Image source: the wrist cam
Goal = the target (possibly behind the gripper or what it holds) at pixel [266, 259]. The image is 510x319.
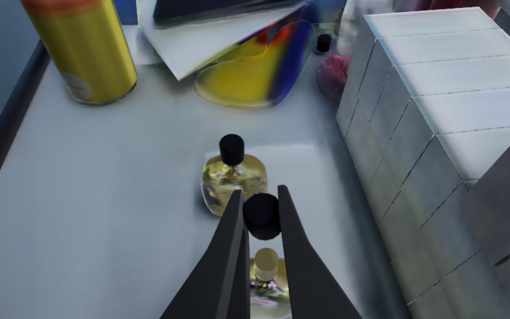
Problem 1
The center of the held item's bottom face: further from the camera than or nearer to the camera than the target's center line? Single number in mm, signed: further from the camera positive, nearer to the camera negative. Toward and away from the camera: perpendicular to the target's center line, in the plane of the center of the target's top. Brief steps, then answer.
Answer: Bottom at (265, 223), target at (266, 259)
Gap along the axis ≈ 29.5 mm
Pushed straight on, it lands at (264, 252)
Its miss has a component of 6.9 px further from the camera
Scale that way ≈ 2.01 px/mm
Offset = 6.9 / 2.01 = 3.4 mm
=> +3.4
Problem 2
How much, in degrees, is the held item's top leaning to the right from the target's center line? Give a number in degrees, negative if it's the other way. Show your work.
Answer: Bottom at (265, 223)
10 mm back along its center line: (262, 212)
If it were straight, that would be at (266, 211)
The difference has a component of 3.7 px to the left
At about 2.57 px/mm, that's 3.7 / 2.57 = 1.4 mm
Its top leans asin(1.4 / 10) = 8° that way, so its bottom points to the right
=> -8
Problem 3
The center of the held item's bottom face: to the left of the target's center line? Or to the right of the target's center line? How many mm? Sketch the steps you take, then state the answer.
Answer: Bottom at (265, 223), target at (266, 259)
Gap along the axis ≈ 29.5 mm
Pushed straight on, it lands at (264, 252)
Its miss has a component of 2.8 px to the left
Scale that way ≈ 2.1 px/mm
Offset = 2.8 / 2.1 = 1.3 mm
=> Left, 1.3 mm
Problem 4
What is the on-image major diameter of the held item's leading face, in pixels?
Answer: 37 px
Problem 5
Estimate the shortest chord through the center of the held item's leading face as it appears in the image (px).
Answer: 33 px
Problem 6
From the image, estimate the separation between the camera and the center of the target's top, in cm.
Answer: 17.1 cm
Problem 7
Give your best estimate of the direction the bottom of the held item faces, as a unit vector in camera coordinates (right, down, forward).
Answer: [0.15, 0.57, 0.81]
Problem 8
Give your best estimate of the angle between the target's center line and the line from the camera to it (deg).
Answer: 22 deg
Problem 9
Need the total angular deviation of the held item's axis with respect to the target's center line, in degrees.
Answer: 9 deg
